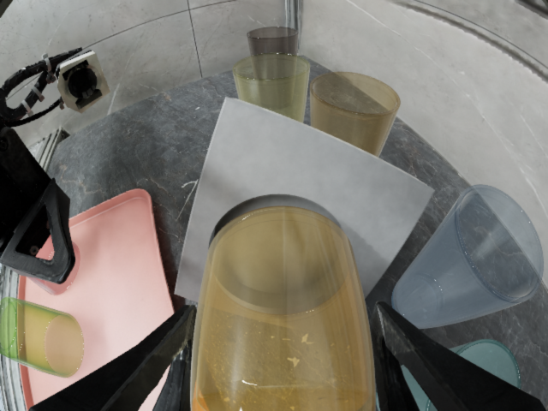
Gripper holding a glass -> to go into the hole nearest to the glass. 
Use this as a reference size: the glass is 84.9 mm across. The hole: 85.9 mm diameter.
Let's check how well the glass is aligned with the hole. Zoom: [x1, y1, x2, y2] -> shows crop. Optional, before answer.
[130, 91, 450, 411]
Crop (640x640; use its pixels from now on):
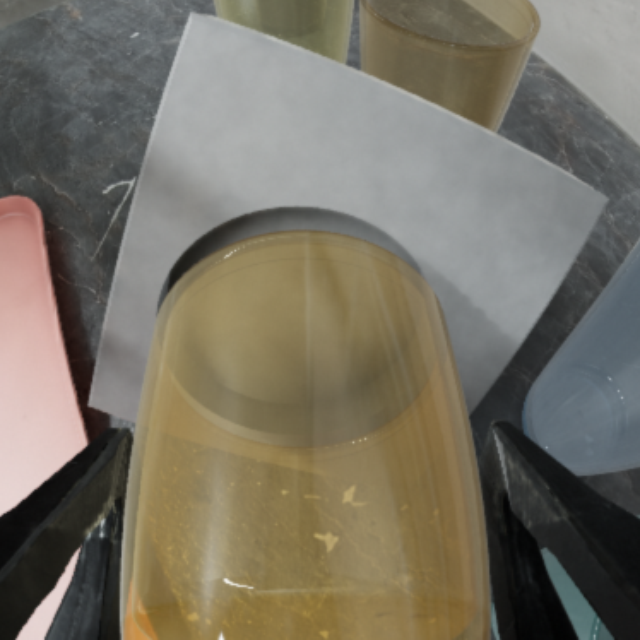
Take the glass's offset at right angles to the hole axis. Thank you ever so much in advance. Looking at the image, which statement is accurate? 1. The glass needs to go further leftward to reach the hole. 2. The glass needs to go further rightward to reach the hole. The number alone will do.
1
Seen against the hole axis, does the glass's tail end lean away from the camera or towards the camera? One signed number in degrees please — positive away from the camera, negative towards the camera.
3.1
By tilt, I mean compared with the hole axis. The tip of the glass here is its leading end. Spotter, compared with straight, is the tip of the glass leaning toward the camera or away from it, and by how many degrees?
Toward the camera, 3.1°
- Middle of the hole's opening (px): [295, 339]
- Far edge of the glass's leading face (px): [301, 450]
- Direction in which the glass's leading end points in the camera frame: [0.00, -0.45, 0.89]
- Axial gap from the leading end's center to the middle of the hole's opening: 10.1 mm
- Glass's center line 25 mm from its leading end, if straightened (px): [302, 422]
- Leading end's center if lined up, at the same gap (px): [296, 359]
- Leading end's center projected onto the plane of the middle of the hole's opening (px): [300, 339]
